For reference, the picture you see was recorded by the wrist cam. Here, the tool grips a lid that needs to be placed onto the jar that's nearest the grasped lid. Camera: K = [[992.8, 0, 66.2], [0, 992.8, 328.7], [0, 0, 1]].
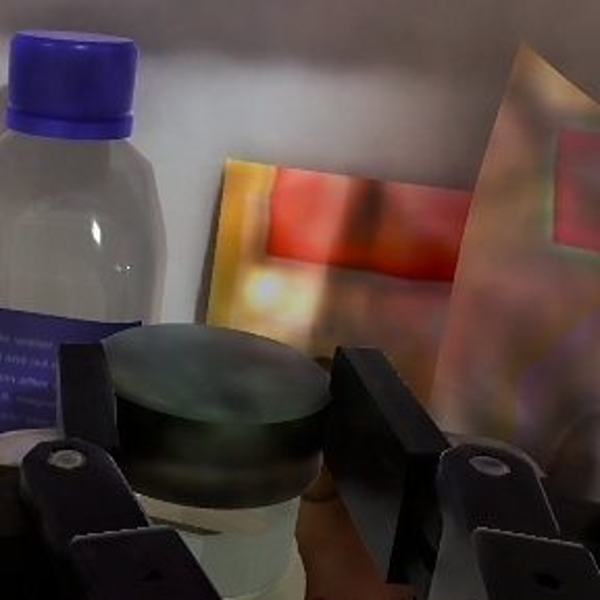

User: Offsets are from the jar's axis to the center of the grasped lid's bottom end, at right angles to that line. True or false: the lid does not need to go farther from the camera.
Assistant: True
